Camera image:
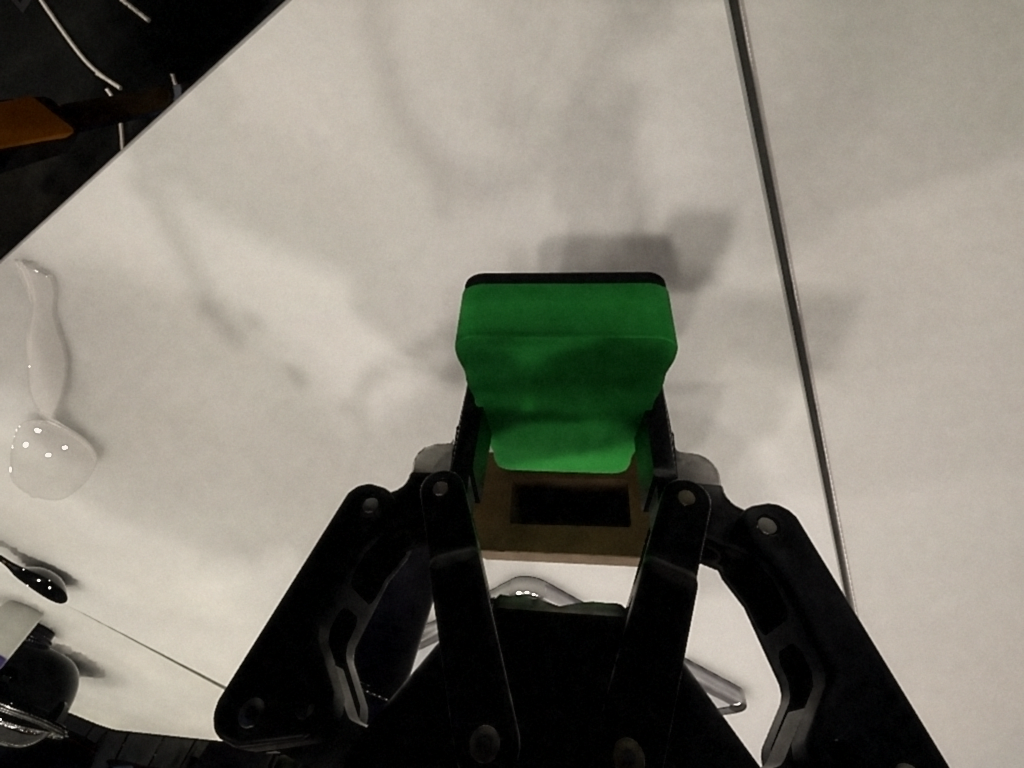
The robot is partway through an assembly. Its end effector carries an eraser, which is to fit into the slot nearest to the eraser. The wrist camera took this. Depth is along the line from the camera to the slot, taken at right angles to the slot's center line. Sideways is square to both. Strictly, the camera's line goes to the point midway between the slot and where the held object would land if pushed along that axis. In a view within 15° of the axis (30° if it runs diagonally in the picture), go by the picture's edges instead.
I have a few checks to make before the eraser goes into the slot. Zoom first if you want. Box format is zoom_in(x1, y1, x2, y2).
zoom_in(380, 210, 700, 530)
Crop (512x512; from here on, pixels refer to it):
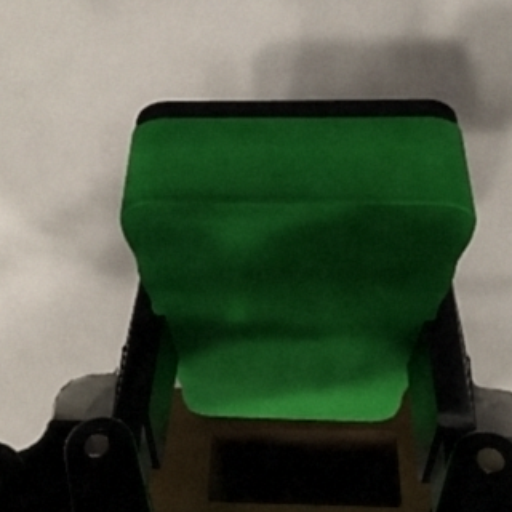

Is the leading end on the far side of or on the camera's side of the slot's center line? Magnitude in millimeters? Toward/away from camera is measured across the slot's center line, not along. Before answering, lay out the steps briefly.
Leading end at (290, 383), slot at (301, 466)
Gap along the axis ≈ 24.6 mm
Pushed straight in, it lands at (302, 409)
Its miss has a component of 50.6 px away from the camera
Scale that way ≈ 3.28 px/mm
Offset = 50.6 / 3.28 = 15.4 mm
Final answer: far side, 15.4 mm

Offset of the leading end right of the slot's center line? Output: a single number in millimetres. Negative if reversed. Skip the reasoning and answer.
8.2

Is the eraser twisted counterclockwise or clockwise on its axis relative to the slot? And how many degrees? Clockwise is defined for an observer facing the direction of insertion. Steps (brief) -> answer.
Across its leading end, its midline runs from (202, 380) to (380, 385)
Matched to the slot, that would run from (202, 379) to (380, 386)
So it's rolled about 1° counterclockwise
Final answer: counterclockwise, 1°

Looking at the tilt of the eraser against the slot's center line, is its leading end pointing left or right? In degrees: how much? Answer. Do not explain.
left, 9°

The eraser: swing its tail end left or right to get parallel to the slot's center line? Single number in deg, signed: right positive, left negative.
-9

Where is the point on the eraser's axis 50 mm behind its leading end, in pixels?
(291, 301)

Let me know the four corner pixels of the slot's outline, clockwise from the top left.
(211, 429), (397, 430), (401, 507), (206, 501)

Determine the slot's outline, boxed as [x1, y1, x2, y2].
[206, 429, 401, 507]

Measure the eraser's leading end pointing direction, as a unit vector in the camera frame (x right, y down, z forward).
[0.09, 0.48, 0.87]

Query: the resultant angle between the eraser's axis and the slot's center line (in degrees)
9°
